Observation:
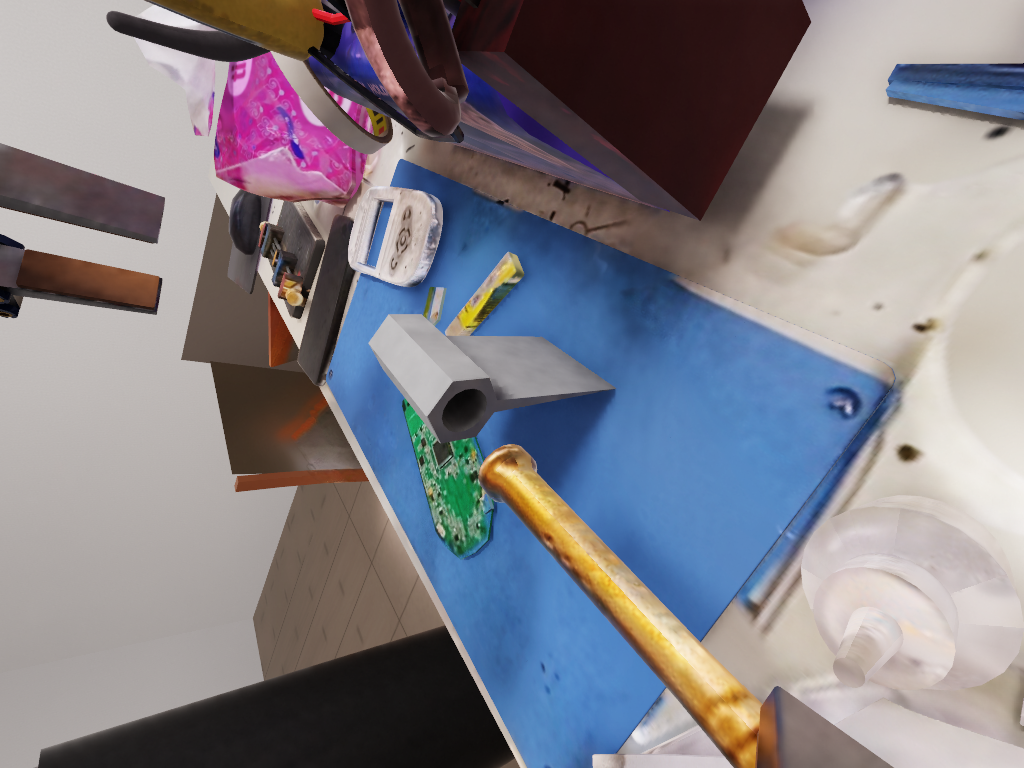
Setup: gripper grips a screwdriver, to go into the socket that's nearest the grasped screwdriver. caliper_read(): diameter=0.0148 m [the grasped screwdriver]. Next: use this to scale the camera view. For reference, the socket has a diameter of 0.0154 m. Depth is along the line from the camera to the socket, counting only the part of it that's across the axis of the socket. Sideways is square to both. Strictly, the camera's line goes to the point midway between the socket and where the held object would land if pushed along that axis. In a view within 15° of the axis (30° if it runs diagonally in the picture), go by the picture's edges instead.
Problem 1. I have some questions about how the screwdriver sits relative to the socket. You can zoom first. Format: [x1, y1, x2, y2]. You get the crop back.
[290, 320, 650, 680]
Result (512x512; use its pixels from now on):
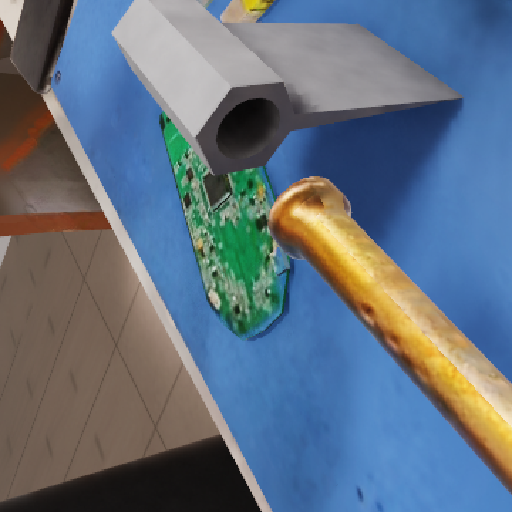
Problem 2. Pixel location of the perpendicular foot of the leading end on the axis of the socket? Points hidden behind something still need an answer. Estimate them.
(310, 196)
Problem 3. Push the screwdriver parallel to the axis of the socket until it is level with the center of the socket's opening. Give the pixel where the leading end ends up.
(239, 138)
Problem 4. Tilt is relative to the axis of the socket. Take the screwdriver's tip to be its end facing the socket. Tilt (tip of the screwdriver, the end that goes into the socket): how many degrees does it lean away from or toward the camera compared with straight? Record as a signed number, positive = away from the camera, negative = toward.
6°
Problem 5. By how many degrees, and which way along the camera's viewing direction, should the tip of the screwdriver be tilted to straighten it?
6° toward the camera
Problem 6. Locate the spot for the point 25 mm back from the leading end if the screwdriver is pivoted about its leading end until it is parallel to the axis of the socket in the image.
(381, 300)
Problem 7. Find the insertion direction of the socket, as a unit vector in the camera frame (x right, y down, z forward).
[-0.55, -0.49, 0.68]
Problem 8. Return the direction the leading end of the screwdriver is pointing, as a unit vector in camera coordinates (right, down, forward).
[-0.52, -0.42, 0.74]
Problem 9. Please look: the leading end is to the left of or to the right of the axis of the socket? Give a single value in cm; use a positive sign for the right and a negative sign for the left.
-0.28
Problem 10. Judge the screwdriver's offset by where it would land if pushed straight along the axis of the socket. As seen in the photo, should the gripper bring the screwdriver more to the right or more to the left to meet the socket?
It should bring it more to the right.
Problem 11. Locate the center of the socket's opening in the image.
(249, 129)
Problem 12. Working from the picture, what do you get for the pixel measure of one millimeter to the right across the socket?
4.7
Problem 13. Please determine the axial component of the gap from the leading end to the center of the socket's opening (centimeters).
2.41
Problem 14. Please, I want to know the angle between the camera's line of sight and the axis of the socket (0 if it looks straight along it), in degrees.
45
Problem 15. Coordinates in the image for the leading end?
(299, 206)
